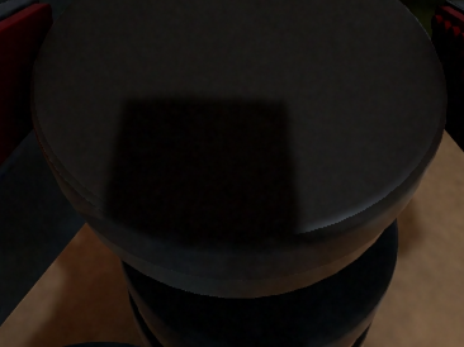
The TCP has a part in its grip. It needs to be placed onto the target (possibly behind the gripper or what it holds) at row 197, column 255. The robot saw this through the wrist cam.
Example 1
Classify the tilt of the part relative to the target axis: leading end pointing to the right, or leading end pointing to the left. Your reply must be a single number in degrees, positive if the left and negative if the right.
0
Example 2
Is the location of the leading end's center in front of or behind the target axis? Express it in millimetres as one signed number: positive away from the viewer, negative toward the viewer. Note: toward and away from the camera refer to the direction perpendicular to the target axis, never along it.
-4.5
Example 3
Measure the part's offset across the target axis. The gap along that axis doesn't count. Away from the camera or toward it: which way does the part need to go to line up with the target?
away
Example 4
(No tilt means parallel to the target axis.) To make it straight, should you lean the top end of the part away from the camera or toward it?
away
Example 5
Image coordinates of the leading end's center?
(235, 122)
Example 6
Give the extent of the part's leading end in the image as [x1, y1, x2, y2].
[67, 16, 405, 300]
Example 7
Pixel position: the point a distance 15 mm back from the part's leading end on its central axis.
(235, 79)
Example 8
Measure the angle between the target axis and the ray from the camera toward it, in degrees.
35
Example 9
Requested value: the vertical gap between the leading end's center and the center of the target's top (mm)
34.3
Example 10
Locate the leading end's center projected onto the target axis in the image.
(262, 110)
